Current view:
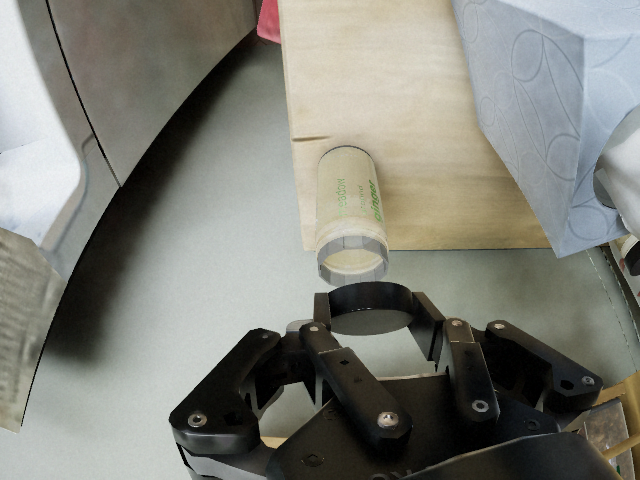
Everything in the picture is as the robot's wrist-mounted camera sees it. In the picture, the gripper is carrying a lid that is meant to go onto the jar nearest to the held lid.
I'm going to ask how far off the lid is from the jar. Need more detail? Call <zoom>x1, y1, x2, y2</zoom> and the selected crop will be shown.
<zoom>300, 170, 470, 340</zoom>
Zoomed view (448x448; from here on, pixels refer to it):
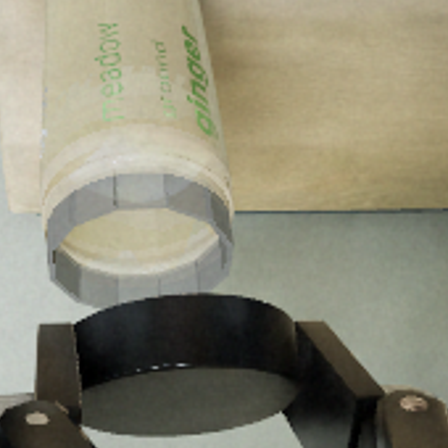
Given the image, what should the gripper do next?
Swing the lid's back end 9° to the near side, pivoting on its leading end. Move the lid 0.71 cm left and 0.23 cm to the far side. Then slide it straight on.
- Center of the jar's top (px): x=140, y=264
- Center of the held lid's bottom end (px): x=178, y=342
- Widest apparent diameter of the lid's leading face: 235 px
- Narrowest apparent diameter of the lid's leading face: 86 px
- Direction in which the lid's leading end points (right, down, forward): [0.00, -0.85, 0.53]
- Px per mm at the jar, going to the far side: 2.6
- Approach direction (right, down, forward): [0.02, -0.76, 0.65]
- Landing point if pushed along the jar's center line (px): x=171, y=255
